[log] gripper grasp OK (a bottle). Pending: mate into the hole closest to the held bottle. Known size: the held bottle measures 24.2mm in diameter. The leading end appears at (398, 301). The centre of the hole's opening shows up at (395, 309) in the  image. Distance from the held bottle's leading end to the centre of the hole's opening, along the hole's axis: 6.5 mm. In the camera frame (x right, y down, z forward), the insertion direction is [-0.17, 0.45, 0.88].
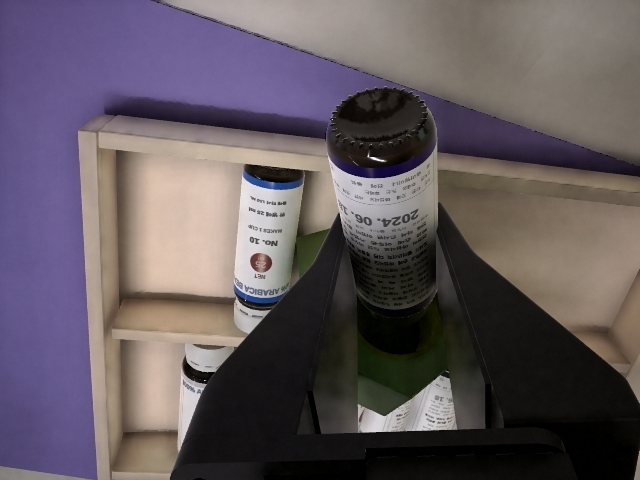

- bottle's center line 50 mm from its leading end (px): (385, 183)
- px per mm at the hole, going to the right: 3.1
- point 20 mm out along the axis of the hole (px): (415, 285)
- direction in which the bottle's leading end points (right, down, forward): [0.16, 0.64, 0.75]
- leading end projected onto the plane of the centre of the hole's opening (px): (392, 308)

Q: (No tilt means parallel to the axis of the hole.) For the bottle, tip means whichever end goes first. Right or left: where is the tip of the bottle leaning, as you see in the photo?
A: right

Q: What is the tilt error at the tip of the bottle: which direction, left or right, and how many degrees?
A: Right, 19°

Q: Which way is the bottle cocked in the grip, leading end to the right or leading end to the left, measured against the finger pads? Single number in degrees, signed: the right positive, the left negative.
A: 0

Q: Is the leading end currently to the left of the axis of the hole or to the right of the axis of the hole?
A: left

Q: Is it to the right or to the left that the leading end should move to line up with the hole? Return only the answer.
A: right

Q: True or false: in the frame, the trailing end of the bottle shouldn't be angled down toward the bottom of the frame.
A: False
